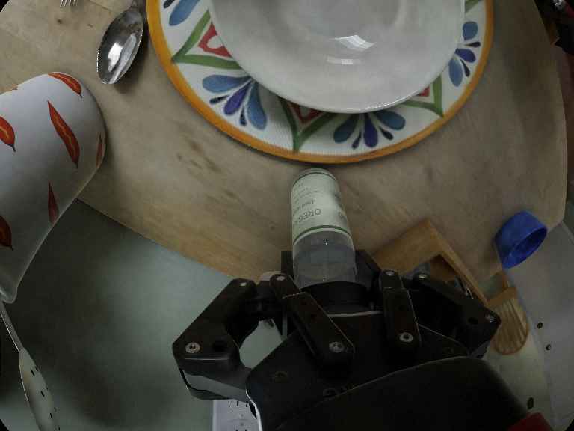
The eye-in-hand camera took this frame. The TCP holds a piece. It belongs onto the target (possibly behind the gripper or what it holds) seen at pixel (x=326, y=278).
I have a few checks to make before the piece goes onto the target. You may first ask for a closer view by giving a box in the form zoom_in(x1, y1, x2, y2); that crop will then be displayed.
zoom_in(270, 210, 400, 340)
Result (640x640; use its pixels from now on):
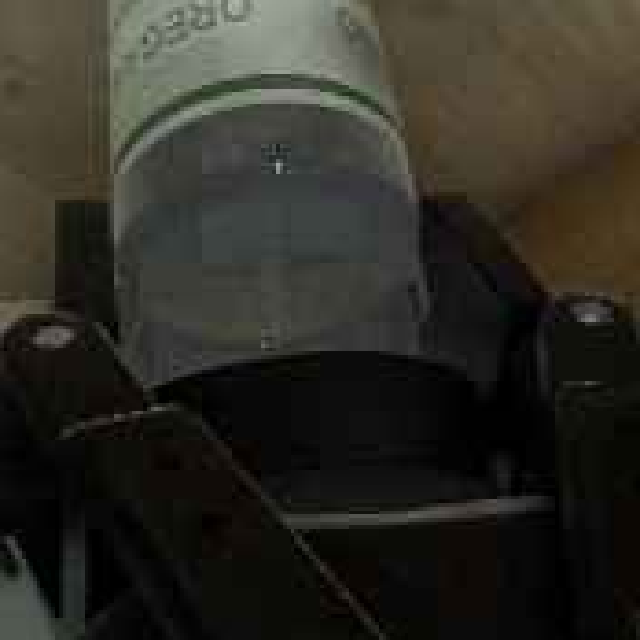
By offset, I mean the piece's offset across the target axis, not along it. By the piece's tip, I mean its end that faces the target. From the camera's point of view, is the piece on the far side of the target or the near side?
The near side
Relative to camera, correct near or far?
Far
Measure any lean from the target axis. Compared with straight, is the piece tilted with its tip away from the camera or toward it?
It's tilted with its tip toward the camera.
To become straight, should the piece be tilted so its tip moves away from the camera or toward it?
It should be tilted so its tip moves away from the camera.
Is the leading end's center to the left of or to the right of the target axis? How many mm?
0.2 mm left
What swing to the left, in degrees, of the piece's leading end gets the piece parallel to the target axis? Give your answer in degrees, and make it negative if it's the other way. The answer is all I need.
1
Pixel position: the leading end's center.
(291, 435)
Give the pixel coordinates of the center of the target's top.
(280, 338)
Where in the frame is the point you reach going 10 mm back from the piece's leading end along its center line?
(299, 507)
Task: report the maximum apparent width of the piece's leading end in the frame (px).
391
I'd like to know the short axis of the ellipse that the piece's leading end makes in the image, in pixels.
142
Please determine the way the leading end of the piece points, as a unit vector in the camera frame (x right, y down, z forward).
[-0.02, -0.75, 0.66]
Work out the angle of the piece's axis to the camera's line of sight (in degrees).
69
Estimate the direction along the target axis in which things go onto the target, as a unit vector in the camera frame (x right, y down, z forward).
[-0.01, -0.68, 0.73]
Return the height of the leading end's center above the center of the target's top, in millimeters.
18.4
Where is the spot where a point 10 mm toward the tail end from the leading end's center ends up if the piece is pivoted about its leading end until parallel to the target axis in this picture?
(300, 504)
